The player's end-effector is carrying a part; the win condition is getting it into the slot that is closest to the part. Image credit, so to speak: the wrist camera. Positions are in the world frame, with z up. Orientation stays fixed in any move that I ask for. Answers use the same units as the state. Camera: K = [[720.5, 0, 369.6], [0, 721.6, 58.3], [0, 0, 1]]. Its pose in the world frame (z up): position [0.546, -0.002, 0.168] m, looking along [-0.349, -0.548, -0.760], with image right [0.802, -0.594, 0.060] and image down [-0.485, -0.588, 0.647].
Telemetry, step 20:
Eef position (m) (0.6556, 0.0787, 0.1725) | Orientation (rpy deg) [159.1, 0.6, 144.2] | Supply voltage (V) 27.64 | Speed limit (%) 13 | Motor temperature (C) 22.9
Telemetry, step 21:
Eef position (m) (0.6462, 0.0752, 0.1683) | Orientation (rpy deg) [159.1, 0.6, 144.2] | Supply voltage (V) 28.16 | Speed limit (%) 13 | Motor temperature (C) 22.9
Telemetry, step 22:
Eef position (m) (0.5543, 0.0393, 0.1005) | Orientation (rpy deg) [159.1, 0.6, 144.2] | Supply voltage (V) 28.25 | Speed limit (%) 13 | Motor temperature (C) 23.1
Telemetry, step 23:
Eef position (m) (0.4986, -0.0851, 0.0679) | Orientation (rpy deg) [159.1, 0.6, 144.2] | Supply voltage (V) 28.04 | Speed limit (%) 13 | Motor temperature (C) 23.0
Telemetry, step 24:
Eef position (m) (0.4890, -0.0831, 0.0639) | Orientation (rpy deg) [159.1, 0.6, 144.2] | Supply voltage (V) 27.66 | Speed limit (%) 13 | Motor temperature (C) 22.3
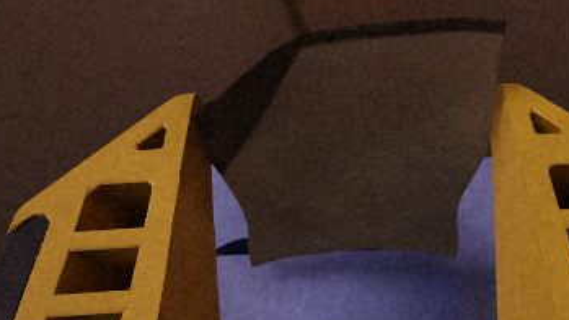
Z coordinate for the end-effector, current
0.0639 m
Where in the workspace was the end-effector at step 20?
(0.6556, 0.0787, 0.1725)
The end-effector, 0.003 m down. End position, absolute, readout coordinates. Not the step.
(0.4890, -0.0831, 0.0609)
